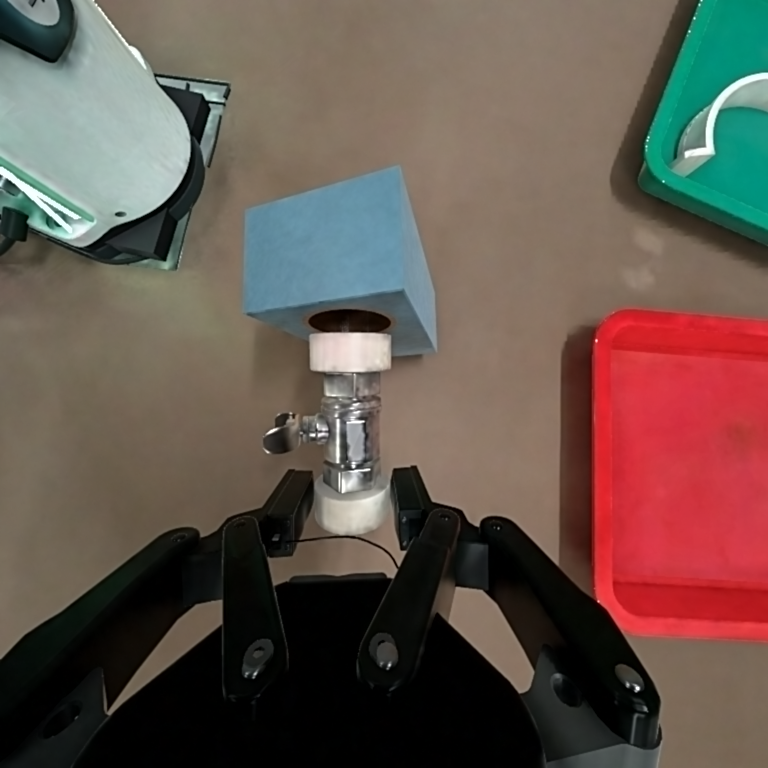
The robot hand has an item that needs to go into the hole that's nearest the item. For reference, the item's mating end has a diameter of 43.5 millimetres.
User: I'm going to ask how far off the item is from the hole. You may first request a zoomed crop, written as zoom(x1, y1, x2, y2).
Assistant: zoom(160, 150, 560, 550)
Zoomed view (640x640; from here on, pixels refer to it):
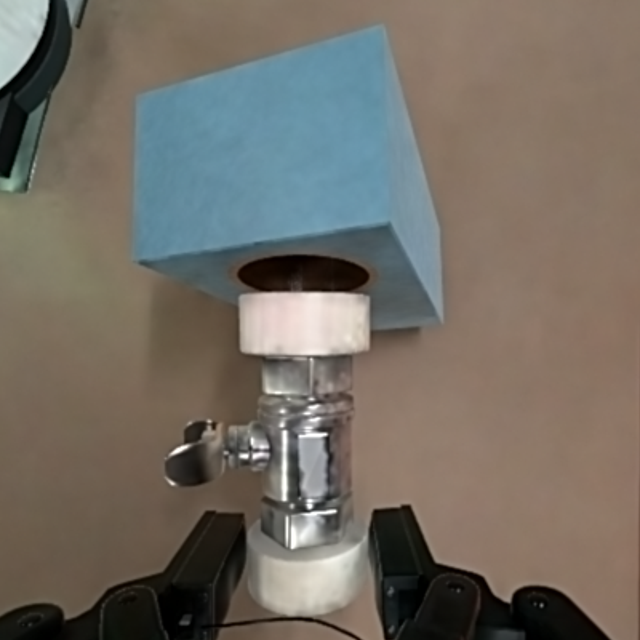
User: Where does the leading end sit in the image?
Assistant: (305, 296)
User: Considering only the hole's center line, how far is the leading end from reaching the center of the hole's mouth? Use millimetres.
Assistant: 6.9 mm
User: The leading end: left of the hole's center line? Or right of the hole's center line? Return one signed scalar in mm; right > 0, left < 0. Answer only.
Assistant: 0.2
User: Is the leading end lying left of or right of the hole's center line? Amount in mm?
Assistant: 0.2 mm right
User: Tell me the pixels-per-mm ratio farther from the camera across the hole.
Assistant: 0.9
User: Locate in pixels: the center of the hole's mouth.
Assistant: (304, 278)
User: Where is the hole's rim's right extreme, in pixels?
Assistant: (369, 279)
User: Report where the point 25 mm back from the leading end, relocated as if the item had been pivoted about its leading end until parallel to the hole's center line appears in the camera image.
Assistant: (306, 369)
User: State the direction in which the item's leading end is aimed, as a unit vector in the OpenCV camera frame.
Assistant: [0.00, -0.99, -0.12]
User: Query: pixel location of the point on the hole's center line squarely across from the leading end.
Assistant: (304, 298)
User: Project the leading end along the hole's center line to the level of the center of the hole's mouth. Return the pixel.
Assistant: (305, 276)
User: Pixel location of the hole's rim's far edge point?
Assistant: (304, 296)
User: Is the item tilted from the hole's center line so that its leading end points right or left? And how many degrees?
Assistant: 0 degrees
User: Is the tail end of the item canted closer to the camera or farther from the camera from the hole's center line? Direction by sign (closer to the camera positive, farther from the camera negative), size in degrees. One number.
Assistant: -12
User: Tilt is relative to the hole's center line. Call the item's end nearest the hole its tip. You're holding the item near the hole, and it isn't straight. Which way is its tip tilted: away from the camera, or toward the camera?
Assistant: toward
